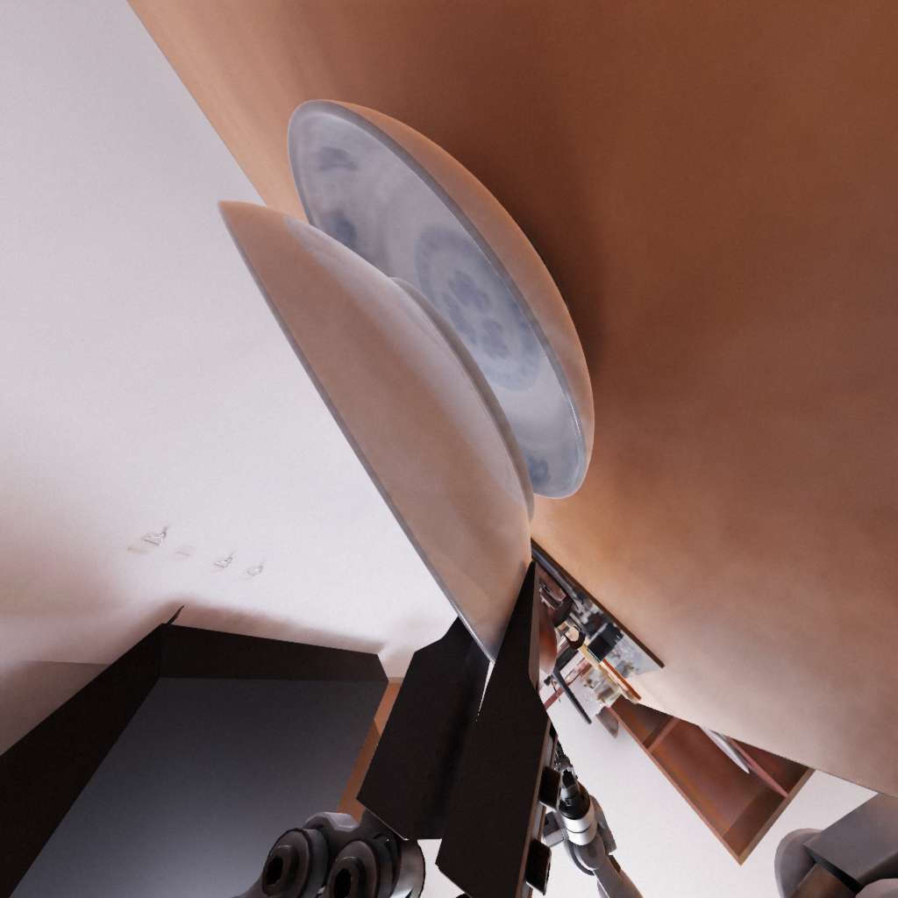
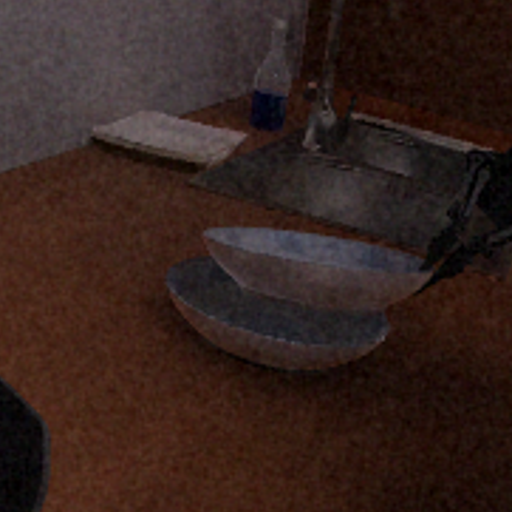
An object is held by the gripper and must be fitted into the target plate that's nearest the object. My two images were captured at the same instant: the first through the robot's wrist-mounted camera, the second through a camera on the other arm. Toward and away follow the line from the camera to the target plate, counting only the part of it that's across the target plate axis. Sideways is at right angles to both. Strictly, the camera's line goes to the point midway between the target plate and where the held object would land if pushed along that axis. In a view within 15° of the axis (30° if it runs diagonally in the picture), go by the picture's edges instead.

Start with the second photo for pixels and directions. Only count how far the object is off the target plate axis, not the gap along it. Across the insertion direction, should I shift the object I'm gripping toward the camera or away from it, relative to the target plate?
I should shift it away from the camera.
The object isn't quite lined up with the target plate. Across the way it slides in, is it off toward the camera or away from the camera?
toward
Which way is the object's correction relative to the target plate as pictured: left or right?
Left
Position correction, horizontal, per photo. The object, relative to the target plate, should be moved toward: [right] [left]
Left
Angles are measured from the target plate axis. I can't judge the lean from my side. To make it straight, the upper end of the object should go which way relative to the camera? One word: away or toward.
toward
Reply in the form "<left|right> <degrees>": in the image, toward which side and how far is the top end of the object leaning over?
left 4.7
